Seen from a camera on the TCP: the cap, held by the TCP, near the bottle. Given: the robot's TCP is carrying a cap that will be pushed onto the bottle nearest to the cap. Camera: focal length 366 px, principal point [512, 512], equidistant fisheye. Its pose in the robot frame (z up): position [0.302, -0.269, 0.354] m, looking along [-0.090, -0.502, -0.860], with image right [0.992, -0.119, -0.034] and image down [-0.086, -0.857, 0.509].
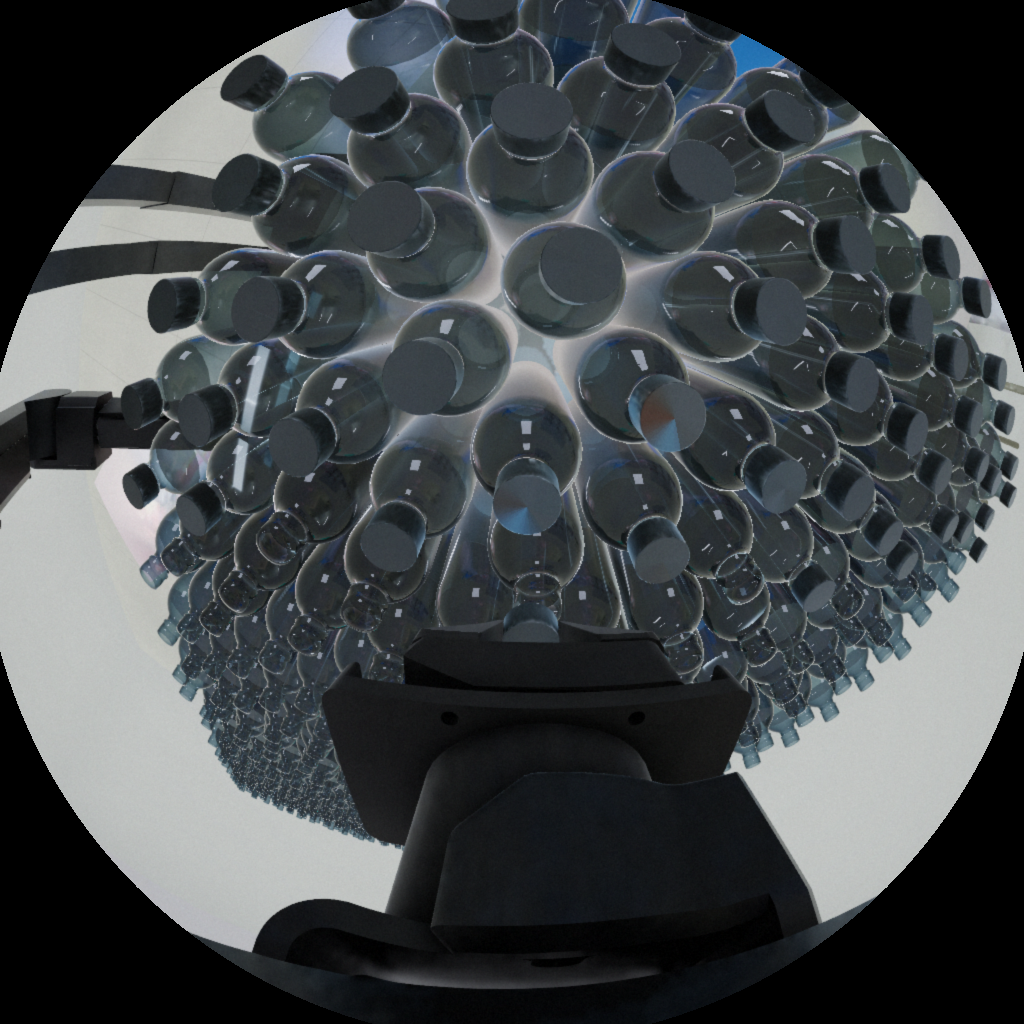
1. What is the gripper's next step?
Swing the cap's back end 13.6° away from the viewer, pivoting on its leading end. Shift the cap 4 mm to the right and 4 mm toward the viewer. Then push it straight on.
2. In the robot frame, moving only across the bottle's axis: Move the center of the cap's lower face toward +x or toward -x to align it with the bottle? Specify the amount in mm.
4 mm +x
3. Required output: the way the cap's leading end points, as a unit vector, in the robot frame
[-0.03, -0.23, -0.97]
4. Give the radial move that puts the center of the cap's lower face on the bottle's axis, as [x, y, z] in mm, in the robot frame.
[4.2, 3.7, 0.0]
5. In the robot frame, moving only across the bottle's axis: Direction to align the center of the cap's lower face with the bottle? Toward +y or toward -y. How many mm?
4 mm +y
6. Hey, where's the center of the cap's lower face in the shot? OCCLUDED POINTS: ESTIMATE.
[530, 625]
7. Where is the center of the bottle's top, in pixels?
[537, 613]
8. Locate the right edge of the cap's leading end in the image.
[557, 624]
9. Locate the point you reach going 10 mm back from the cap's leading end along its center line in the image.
[530, 637]
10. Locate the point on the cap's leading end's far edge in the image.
[530, 647]
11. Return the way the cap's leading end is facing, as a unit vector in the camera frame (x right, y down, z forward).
[0.03, -0.29, 0.96]
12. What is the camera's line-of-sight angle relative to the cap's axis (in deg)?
34.8
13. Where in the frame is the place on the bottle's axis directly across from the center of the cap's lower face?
[538, 620]
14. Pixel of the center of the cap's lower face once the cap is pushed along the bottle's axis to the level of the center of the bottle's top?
[530, 618]
